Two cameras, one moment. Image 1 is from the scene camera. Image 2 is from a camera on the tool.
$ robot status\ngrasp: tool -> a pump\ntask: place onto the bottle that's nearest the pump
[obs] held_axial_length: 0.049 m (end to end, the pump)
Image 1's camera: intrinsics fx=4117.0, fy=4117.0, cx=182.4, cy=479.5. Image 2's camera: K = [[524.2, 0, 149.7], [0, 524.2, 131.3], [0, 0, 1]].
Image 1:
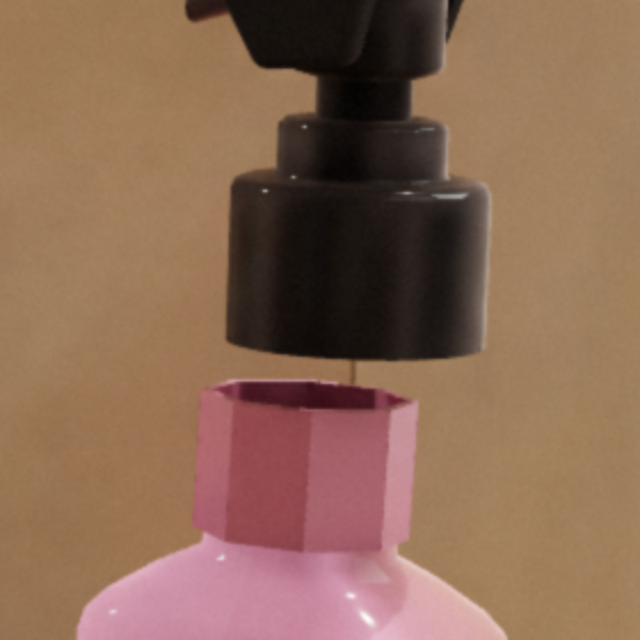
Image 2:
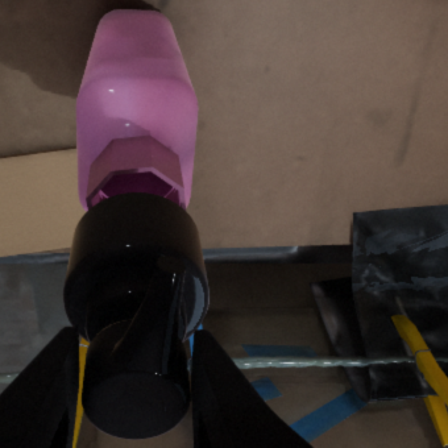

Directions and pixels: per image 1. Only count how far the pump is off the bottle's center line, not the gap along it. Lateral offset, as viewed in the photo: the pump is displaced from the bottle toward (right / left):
Right

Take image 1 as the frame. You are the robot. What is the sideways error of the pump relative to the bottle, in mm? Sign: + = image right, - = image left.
+5.7 mm

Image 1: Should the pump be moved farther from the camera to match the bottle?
Yes
